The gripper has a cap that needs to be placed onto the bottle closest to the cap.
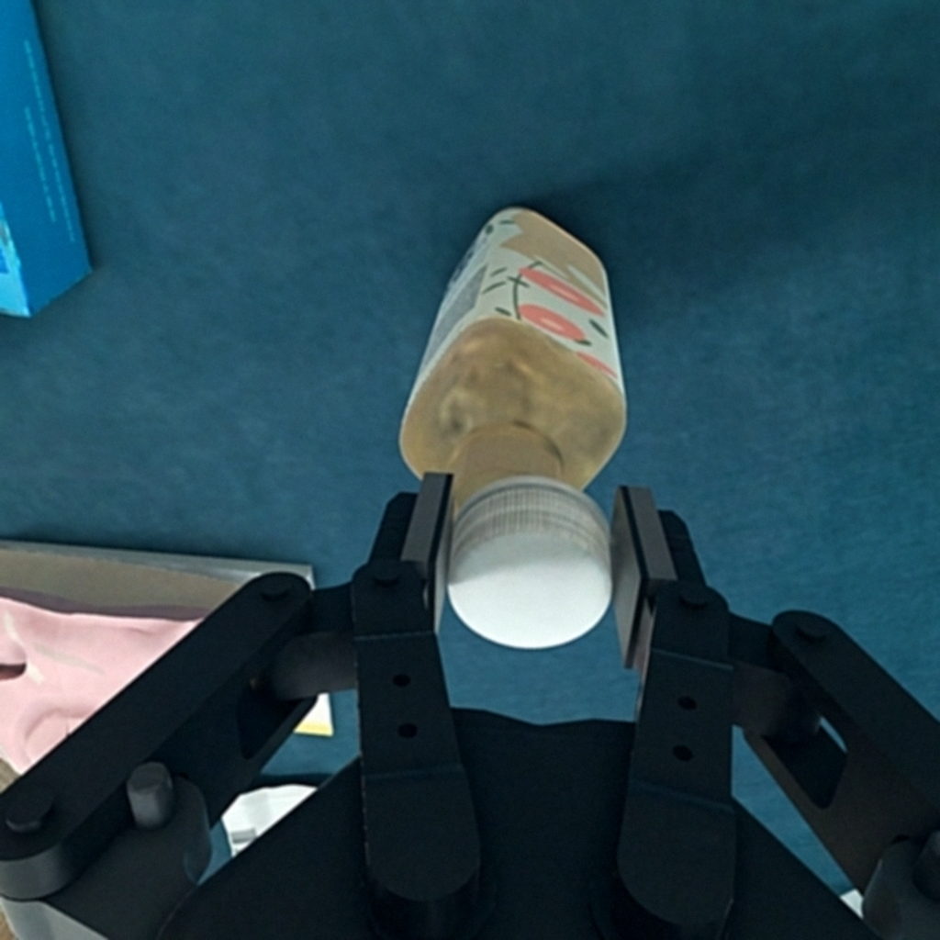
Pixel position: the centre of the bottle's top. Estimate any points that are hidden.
(501, 519)
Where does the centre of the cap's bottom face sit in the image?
(529, 539)
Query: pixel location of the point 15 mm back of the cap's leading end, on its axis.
(529, 582)
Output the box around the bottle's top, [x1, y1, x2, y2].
[440, 467, 563, 567]
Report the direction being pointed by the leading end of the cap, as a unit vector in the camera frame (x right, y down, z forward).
[0.07, -0.57, 0.82]
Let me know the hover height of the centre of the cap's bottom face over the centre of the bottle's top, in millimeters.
12.5 mm
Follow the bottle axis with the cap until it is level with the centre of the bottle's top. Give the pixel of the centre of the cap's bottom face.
(531, 509)
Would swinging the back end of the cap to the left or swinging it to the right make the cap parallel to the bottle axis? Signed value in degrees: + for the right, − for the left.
-1.3
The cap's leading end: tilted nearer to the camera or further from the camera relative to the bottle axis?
Nearer
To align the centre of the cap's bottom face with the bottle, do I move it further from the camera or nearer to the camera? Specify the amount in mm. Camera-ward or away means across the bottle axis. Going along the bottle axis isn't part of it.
Further, 4.0 mm
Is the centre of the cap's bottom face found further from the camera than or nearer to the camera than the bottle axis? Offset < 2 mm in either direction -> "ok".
Nearer
